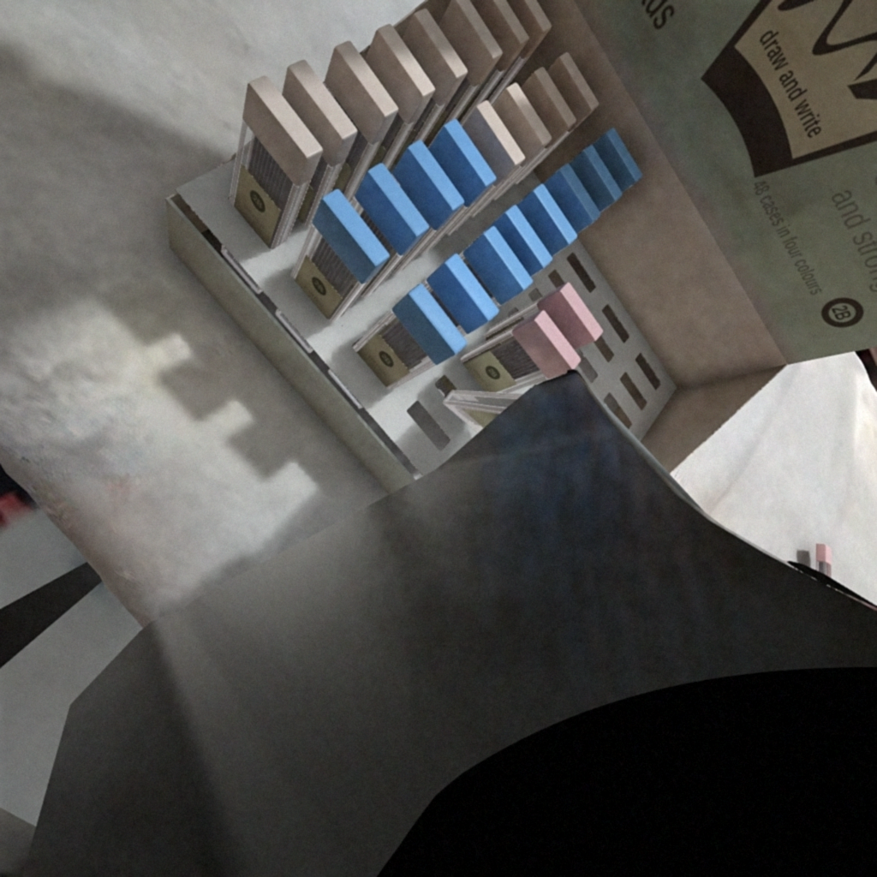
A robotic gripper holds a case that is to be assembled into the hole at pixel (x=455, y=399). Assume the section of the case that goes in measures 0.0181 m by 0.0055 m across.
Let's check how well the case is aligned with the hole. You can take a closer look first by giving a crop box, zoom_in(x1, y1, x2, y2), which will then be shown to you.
zoom_in(360, 350, 530, 520)
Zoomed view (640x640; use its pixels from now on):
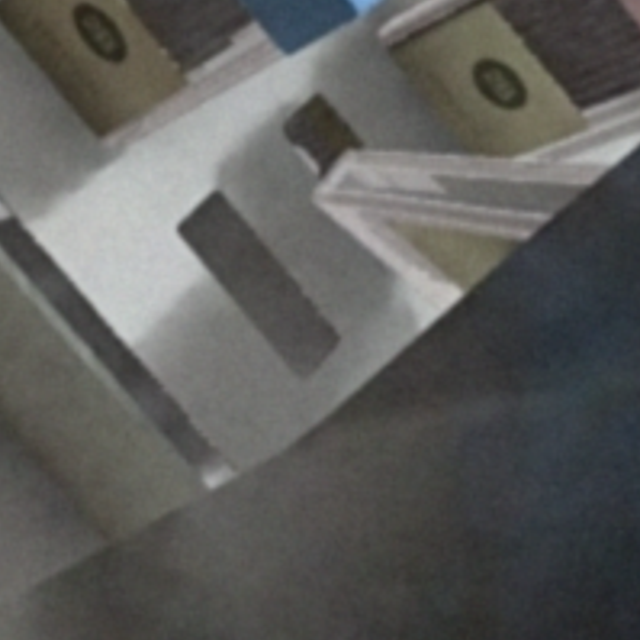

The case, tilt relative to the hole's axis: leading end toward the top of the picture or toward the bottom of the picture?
Up

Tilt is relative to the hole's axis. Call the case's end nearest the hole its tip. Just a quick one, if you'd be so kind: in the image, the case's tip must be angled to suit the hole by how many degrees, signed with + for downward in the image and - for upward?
+9°

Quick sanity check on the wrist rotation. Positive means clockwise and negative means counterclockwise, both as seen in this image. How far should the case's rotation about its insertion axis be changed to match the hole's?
11°

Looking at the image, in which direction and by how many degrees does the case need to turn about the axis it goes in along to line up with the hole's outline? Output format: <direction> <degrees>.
clockwise 11

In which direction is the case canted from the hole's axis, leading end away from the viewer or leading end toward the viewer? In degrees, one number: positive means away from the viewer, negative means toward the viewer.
14

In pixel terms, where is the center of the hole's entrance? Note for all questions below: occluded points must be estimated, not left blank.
[360, 184]

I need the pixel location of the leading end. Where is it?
[401, 239]

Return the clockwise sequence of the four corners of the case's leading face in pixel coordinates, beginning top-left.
[345, 146], [494, 279], [456, 328], [305, 197]

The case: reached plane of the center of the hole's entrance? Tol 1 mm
No

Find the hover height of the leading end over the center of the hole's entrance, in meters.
0.006 m
